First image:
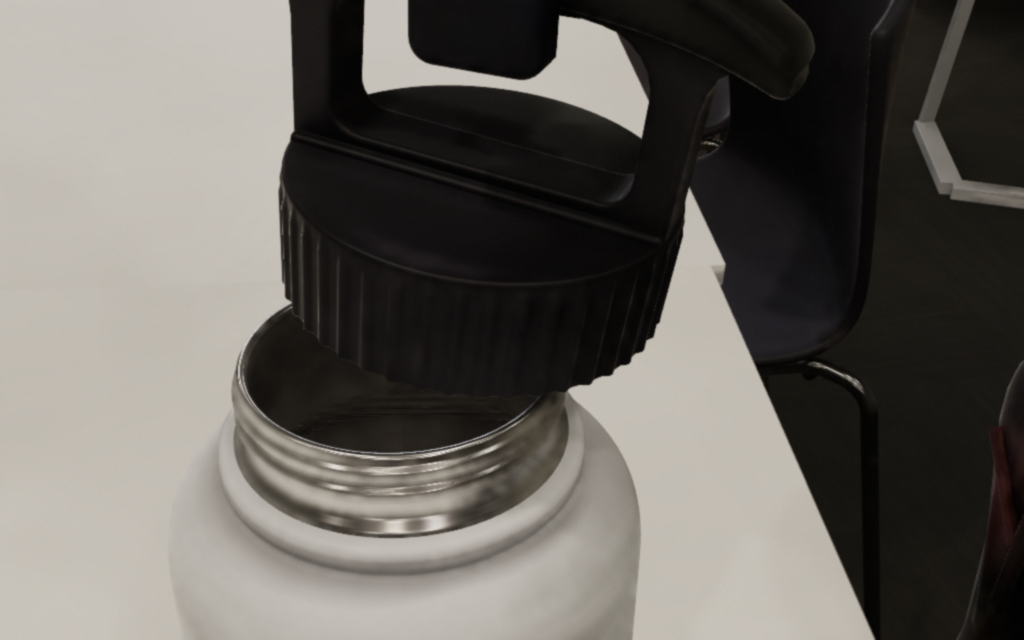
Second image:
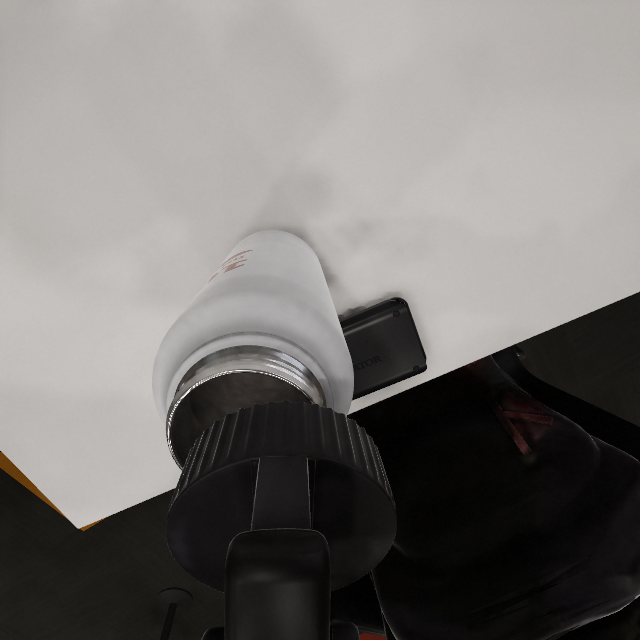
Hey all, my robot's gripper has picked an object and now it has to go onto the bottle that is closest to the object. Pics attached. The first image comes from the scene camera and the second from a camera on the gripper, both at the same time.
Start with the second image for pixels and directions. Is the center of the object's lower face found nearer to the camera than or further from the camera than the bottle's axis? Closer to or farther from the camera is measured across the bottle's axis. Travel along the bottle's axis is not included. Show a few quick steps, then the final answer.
The second image: leading end at (285, 476), bottle at (247, 438)
The first image: leading end at (473, 280), bottle at (399, 355)
Let g be the gap along the axis, d the offset away from the second image's camera, and s the offset to the right in the second image
s ≈ 14.6 mm
In the second image it looks 10.9 mm out along the axis: 0.62 g + 0.78 d - 0.06 s = 10.9
In the first image it looks 12.8 mm out along the axis: 0.83 g - 0.3 d + 0.47 s = 12.8
Solving: g = 9.8 mm, d = 7.3 mm
=> further
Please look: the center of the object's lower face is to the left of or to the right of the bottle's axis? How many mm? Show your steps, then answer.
Leading end at (285, 476), bottle at (247, 438)
Gap along the axis ≈ 9.7 mm
Pushed straight on, it lands at (285, 456)
Its miss has a component of 39.9 px to the right
Scale that way ≈ 2.73 px/mm
Offset = 39.9 / 2.73 = 14.6 mm
=> right, 14.6 mm
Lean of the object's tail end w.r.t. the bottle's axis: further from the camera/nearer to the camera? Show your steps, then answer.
If it were straight, the object would be seen about 43° from end-on
It's seen about 50° from end-on
Its tail end leans 50 - 43 = 7° further from the camera, so its leading end points nearer to the camera
=> further
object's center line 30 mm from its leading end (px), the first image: (490, 130)
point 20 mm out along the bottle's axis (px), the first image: (394, 257)
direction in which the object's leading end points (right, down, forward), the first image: [-0.11, 0.81, 0.57]
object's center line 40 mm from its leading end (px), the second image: (282, 605)
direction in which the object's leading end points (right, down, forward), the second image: [-0.06, -0.46, 0.89]
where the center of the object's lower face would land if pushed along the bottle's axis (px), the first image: (474, 326)
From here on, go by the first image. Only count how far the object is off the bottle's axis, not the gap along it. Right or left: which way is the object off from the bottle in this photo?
It's off to the right.
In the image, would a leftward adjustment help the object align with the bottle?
Yes
